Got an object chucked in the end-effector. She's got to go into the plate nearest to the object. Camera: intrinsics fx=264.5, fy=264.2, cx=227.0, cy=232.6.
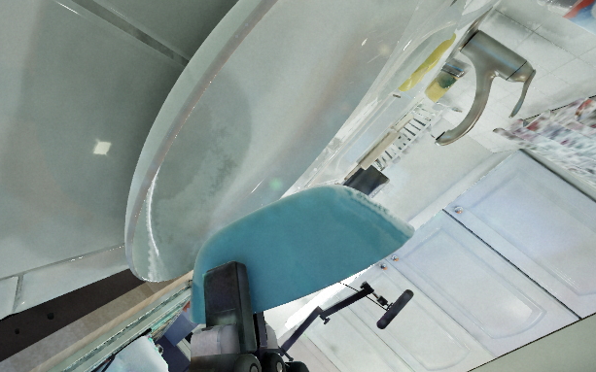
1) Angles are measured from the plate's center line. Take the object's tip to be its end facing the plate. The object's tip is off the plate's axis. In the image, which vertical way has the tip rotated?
Up
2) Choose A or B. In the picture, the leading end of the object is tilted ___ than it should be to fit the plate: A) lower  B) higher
B
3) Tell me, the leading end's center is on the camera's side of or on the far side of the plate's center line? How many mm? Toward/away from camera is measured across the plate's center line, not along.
Hard to tell from this view: probably between 3.0 mm to the camera's side and 8.0 mm to the far side. I'd look again from closer, or from another side.
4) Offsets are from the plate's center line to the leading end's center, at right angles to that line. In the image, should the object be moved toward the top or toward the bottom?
Top
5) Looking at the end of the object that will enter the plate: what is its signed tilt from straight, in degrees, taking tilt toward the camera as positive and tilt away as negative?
2°
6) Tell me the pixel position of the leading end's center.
(264, 210)
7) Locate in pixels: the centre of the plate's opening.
(277, 162)
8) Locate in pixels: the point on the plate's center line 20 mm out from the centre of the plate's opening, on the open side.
(300, 183)
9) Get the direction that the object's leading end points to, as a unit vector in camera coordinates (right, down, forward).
[-0.40, -0.91, 0.07]
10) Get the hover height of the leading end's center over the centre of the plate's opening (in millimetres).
13.8 mm
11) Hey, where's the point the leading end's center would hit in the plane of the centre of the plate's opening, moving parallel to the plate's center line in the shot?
(249, 196)
